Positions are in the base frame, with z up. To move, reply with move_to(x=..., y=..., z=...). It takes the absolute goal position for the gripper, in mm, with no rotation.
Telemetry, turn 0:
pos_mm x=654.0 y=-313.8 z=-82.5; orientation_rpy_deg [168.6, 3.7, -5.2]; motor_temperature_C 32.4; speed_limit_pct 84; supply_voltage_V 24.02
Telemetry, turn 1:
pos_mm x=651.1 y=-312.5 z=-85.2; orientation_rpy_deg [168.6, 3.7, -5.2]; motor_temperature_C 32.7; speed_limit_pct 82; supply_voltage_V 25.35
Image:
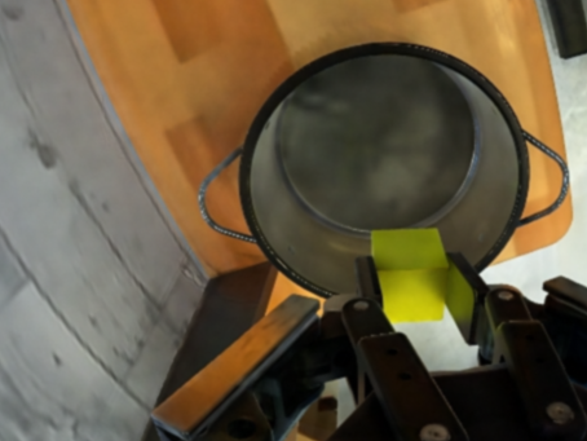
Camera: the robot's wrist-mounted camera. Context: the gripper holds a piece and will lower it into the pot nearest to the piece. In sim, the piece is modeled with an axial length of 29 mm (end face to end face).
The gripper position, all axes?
x=651.1 y=-312.5 z=-85.2

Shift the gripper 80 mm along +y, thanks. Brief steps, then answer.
Now at x=651.1 y=-312.5 z=-85.2
Move by x=0.0 y=80.0 z=0.0
x: 651.1 + 0.0 = 651.1
y: -312.5 + 80.0 = -232.5
z: -85.2 + 0.0 = -85.2
Final answer: move_to(x=651.1, y=-232.5, z=-85.2)

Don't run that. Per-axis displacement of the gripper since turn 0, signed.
x=-2.9 y=1.3 z=-2.7
